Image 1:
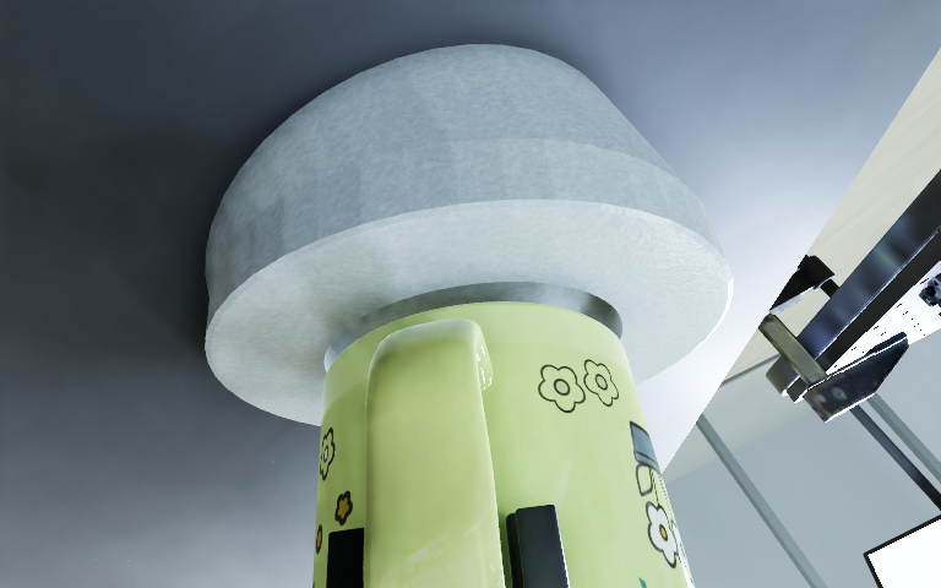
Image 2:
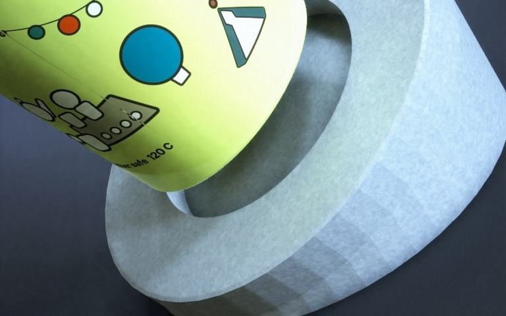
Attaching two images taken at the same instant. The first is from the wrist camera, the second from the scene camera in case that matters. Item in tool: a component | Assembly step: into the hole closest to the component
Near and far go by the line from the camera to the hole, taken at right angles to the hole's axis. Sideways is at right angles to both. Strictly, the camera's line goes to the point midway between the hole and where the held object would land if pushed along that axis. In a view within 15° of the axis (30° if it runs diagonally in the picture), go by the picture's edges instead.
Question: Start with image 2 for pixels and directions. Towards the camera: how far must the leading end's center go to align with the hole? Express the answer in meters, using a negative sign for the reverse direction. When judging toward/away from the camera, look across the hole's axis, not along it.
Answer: 0.0058

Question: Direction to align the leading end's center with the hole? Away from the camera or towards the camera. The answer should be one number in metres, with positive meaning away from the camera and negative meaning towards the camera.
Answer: -0.0058

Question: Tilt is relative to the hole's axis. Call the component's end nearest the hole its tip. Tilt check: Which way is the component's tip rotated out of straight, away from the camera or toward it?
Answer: The tip is rotated 5.1° toward the camera.
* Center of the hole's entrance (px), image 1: x=475, y=357
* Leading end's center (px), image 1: x=476, y=382
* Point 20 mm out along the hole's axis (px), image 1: x=484, y=422
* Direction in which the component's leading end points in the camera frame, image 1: [-0.10, -0.82, 0.56]
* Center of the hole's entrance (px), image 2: x=252, y=103
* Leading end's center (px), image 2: x=222, y=86
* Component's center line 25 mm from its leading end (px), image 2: x=166, y=47
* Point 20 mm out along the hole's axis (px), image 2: x=211, y=72
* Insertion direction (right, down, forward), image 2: [0.68, 0.49, 0.55]
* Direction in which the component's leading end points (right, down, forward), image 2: [0.73, 0.50, 0.47]
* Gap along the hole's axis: 0.0099 m
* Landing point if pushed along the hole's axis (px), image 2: x=242, y=101
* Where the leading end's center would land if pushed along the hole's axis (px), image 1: x=471, y=350

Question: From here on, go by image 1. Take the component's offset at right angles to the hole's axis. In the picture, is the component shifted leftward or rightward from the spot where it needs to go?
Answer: It's shifted leftward.

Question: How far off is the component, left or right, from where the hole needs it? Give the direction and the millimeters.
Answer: 0.8 mm left
